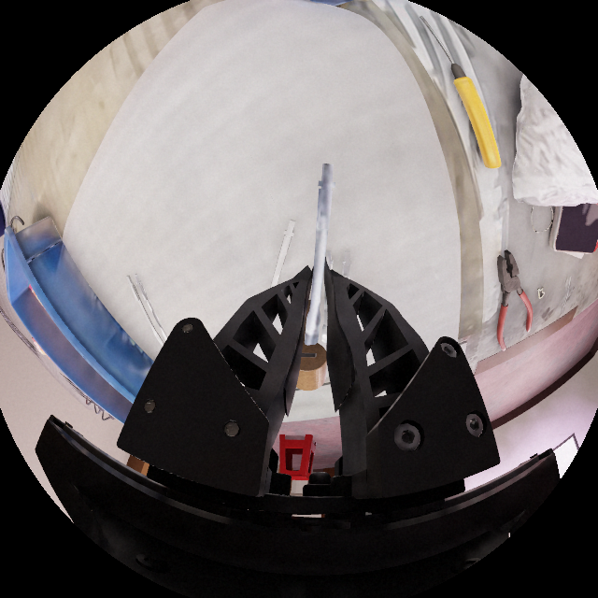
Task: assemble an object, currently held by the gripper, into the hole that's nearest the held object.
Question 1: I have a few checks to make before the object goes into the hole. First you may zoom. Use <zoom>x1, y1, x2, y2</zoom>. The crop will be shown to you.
<zoom>260, 320, 360, 420</zoom>
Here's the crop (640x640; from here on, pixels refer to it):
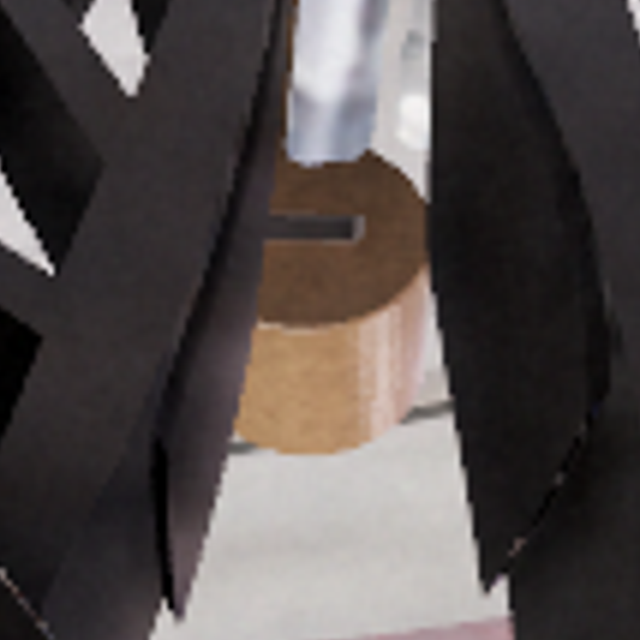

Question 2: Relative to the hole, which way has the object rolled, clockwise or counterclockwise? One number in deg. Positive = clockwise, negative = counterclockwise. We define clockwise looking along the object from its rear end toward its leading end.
-15

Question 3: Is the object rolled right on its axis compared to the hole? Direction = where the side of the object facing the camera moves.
Yes

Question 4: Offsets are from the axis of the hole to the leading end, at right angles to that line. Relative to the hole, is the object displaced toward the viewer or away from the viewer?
Toward the viewer

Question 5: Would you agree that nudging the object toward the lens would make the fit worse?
Yes

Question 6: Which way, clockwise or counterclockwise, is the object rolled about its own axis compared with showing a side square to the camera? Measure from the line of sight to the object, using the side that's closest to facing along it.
Counterclockwise

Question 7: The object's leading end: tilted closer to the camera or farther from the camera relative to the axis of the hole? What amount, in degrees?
Closer, 6 deg

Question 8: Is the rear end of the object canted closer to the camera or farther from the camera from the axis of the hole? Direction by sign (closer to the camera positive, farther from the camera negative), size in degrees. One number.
-6
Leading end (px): (328, 159)
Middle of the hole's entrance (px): (306, 227)
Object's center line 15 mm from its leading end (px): (342, 24)
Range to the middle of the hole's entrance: 13.8 cm
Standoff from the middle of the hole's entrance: 13.1 mm
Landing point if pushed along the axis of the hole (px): (329, 251)
